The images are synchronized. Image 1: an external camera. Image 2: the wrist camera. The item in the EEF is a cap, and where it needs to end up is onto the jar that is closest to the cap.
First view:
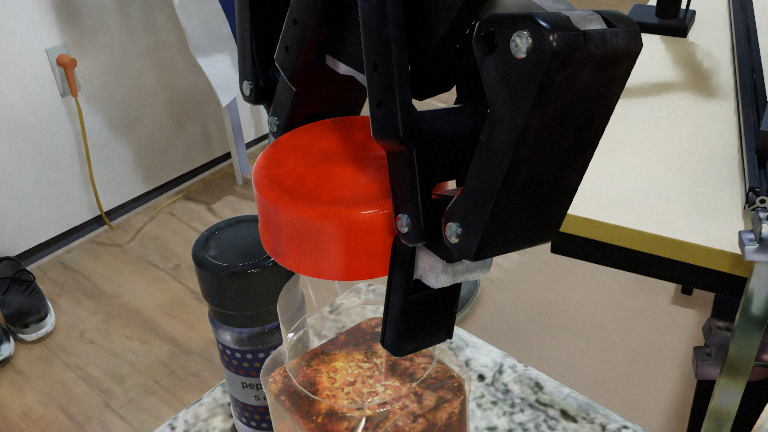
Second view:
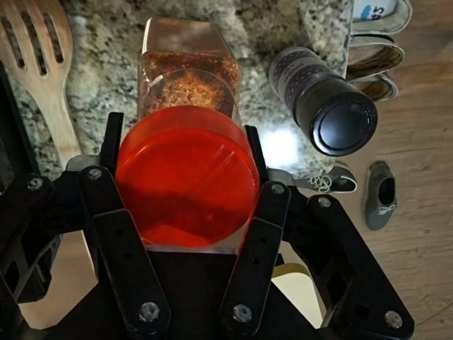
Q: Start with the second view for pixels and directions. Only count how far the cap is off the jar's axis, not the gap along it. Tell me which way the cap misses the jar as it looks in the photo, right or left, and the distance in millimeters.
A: Left, 4.1 millimeters
